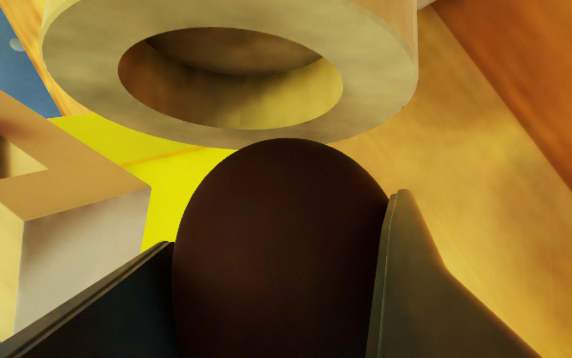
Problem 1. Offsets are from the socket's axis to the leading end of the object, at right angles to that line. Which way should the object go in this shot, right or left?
It should go left.
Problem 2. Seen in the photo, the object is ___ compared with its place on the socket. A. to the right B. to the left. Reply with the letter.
A
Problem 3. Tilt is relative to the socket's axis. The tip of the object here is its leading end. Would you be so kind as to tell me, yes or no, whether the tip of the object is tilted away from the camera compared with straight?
No
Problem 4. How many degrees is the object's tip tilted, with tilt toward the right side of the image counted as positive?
-11.7°
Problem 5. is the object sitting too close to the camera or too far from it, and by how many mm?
too far from the camera, 4.7 mm
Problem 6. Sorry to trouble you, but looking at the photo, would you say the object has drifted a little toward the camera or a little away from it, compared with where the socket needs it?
away
